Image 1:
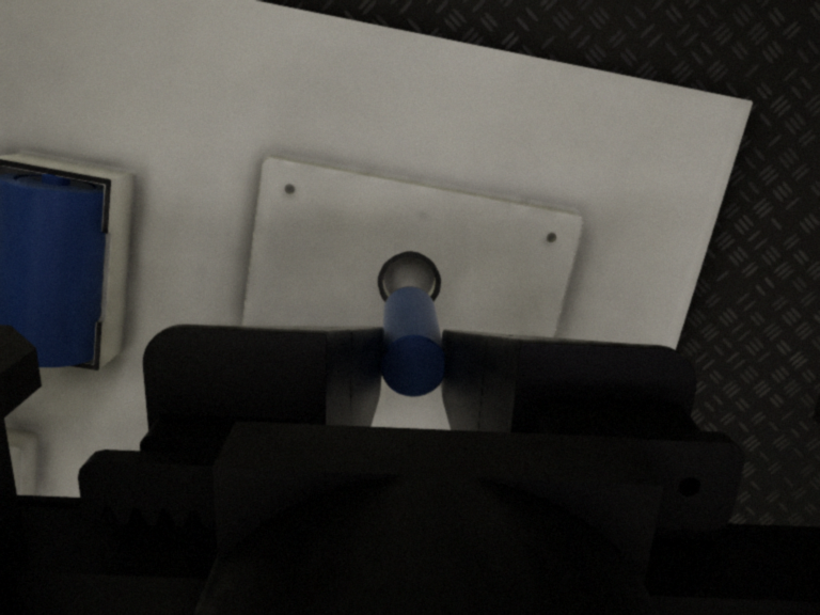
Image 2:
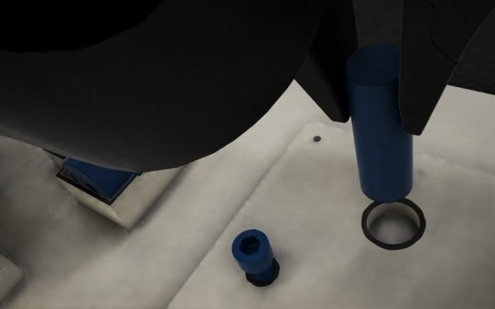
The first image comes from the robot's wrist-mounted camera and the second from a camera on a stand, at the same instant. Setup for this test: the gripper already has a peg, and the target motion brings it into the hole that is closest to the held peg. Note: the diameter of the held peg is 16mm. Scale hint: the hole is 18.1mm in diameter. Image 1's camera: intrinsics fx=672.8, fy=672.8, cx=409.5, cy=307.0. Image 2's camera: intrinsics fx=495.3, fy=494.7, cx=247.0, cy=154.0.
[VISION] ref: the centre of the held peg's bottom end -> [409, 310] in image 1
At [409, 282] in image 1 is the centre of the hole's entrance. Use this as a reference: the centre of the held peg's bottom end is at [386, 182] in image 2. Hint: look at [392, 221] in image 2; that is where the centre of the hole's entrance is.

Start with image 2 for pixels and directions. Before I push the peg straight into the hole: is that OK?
No. Move the peg 1.0 mm to the right and 2.4 mm away from the viewer. Then push it straight in.
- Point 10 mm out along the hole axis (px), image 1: [409, 289]
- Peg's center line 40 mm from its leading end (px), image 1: [412, 354]
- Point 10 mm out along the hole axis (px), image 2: [391, 205]
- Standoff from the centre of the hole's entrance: 26.2 mm
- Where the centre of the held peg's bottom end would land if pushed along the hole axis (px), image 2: [390, 227]
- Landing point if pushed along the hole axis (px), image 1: [408, 289]
